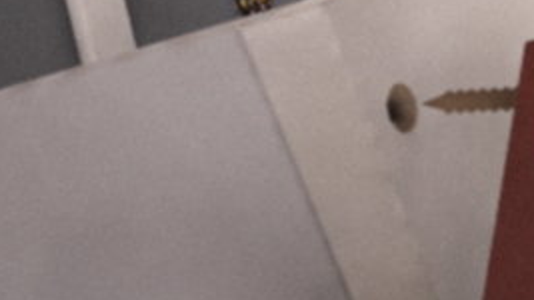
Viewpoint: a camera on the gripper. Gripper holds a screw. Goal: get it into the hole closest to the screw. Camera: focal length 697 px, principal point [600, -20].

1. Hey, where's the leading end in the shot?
[420, 103]

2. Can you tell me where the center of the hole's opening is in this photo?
[402, 108]

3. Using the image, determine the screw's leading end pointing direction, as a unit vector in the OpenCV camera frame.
[-0.94, 0.10, 0.32]

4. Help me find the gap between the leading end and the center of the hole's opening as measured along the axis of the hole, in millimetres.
5.8 mm

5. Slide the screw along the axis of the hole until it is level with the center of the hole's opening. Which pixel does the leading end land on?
[387, 111]

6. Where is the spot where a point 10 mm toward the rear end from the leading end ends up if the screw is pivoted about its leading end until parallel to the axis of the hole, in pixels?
[481, 90]

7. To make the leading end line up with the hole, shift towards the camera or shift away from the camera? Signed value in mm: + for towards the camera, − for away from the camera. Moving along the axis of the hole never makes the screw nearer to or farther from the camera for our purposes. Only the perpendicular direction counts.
-3.9

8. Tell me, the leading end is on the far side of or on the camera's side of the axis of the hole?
camera's side
